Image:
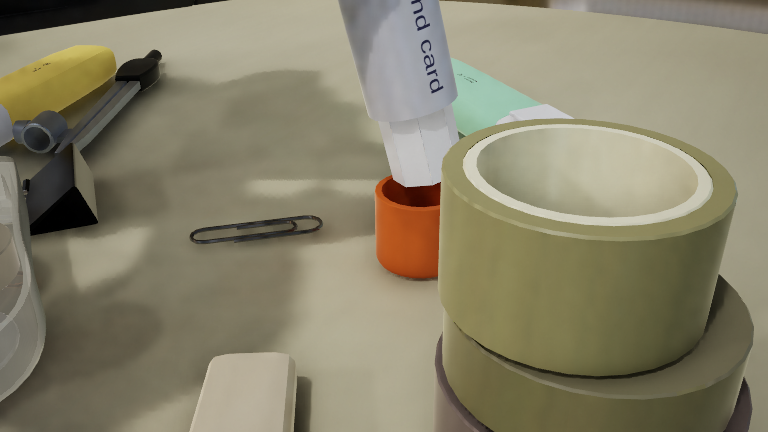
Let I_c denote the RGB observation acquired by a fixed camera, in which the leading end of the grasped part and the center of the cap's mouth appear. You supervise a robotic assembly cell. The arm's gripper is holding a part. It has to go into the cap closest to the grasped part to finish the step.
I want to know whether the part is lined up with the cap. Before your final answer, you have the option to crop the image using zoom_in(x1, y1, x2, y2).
zoom_in(280, 0, 640, 360)
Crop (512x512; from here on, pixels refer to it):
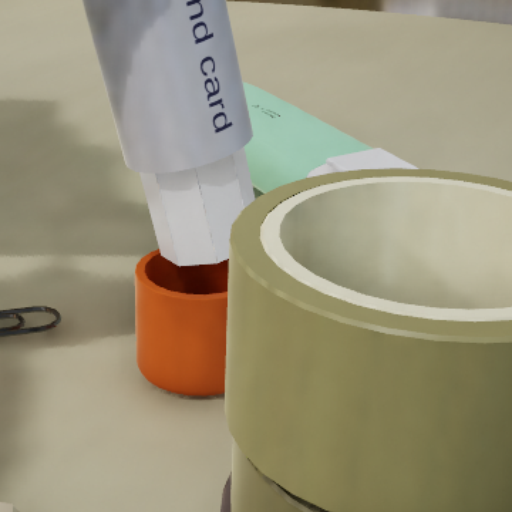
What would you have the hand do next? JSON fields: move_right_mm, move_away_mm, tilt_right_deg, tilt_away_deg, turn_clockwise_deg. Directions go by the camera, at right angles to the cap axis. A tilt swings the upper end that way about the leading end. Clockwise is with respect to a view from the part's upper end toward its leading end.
{"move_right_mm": -1.9, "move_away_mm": 0.3, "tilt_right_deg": 13, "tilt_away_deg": -1, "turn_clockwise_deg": 0}
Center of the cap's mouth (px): (199, 269)
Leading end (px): (211, 242)
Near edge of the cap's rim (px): (198, 294)
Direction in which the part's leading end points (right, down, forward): [0.24, 0.87, 0.44]
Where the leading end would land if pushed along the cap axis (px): (210, 270)
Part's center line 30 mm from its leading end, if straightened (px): (215, 60)
